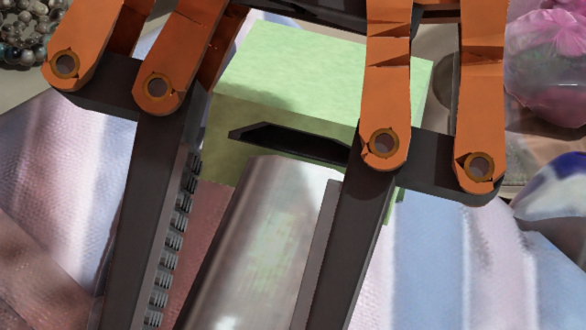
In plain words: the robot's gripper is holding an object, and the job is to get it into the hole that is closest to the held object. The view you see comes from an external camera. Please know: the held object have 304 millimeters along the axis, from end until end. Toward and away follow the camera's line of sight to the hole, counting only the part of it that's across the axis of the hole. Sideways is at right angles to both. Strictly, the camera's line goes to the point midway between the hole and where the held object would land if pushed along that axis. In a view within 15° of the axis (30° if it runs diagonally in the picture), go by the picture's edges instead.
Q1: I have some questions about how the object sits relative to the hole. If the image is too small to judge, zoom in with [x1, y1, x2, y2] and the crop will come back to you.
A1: [160, 10, 480, 330]
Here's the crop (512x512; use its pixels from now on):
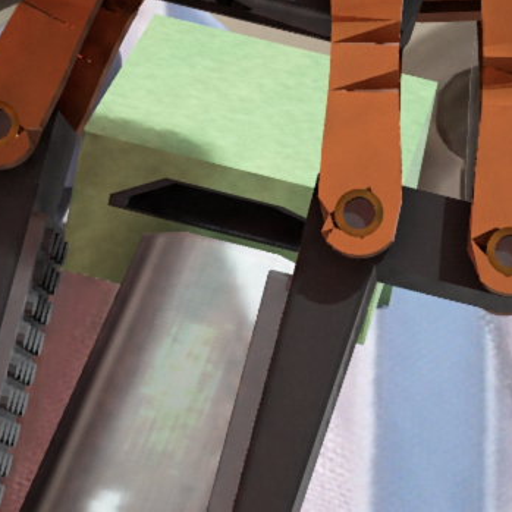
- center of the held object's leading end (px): [239, 253]
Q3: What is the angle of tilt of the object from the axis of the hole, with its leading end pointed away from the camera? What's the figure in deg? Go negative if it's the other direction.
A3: -8
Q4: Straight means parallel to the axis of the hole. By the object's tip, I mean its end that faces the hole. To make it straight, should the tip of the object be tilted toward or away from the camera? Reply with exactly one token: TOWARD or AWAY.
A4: AWAY
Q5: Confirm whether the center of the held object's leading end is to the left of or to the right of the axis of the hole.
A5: right
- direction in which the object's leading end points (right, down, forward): [0.21, -0.51, 0.84]
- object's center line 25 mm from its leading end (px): [206, 338]
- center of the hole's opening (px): [230, 214]
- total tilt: 8°
